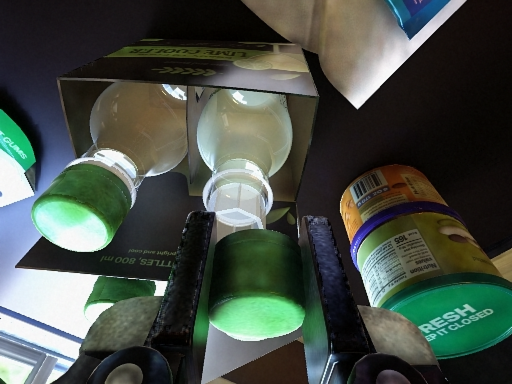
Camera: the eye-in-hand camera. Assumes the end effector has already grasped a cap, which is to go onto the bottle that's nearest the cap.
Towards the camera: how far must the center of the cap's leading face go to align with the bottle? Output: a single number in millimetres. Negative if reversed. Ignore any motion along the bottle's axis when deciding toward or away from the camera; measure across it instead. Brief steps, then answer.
Leading end at (257, 258), bottle at (234, 231)
Gap along the axis ≈ 14.4 mm
Pushed straight on, it lands at (258, 223)
Its miss has a component of 9.6 px towards the camera
Scale that way ≈ 2.27 px/mm
Offset = 9.6 / 2.27 = 4.2 mm
Answer: -4.2

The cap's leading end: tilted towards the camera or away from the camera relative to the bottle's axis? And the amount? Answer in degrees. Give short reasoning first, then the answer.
Leading end at (257, 258)
10 mm back along its center line: (256, 290)
If it were straight, that would be at (256, 288)
The difference has a component of 2.5 px away from the camera
At about 2.4 px/mm, that's 2.5 / 2.4 = 1.0 mm
Its tail end leans asin(1.0 / 10) = 6° that way, so its leading end points towards the camera
Answer: Towards, 6°

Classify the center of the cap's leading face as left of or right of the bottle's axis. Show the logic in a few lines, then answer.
Leading end at (257, 258), bottle at (234, 231)
Gap along the axis ≈ 14.4 mm
Pushed straight on, it lands at (258, 223)
Its miss has a component of 23.3 px right
Scale that way ≈ 3.08 px/mm
Offset = 23.3 / 3.08 = 7.6 mm
Answer: Right

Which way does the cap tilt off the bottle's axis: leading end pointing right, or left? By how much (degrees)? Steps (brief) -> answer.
Leading end at (257, 258)
10 mm back along its center line: (256, 290)
If it were straight, that would be at (256, 288)
The difference has a component of 0.5 px right
At about 3.87 px/mm, that's 0.5 / 3.87 = 0.1 mm
Its tail end leans asin(0.1 / 10) = 1° that way, so its leading end points left
Answer: Left, 1°

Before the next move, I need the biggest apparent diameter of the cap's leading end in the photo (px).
91 px

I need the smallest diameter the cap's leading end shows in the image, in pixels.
54 px

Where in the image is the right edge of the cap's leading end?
(302, 260)

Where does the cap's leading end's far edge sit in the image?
(254, 282)
